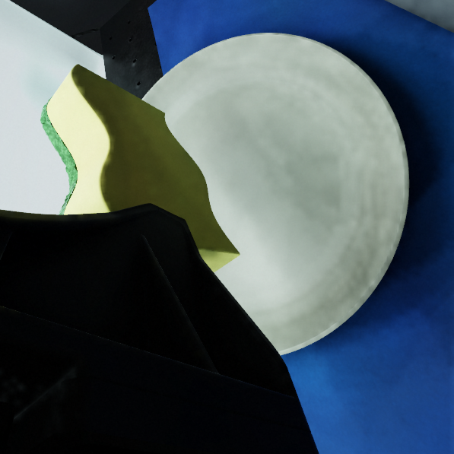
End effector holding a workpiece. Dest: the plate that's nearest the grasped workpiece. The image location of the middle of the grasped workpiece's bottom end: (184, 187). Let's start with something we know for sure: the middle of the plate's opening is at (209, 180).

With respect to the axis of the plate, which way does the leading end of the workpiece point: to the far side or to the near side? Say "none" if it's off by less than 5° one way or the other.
near side

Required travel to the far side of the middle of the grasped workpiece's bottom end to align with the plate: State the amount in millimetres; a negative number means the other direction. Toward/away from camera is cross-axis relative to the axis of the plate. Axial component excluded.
3.0

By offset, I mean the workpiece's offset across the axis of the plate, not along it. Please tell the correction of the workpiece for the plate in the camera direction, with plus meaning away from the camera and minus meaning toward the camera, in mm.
+3.0 mm
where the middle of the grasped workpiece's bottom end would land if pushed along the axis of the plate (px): (208, 196)
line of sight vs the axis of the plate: 33°
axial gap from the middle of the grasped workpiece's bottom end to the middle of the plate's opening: 25.9 mm

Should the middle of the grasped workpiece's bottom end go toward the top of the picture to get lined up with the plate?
yes
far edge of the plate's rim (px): (116, 146)
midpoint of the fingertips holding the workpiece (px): (149, 225)
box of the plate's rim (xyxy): [105, 37, 401, 354]
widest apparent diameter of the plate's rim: 322 px
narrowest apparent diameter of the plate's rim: 288 px
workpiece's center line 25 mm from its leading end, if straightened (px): (156, 178)
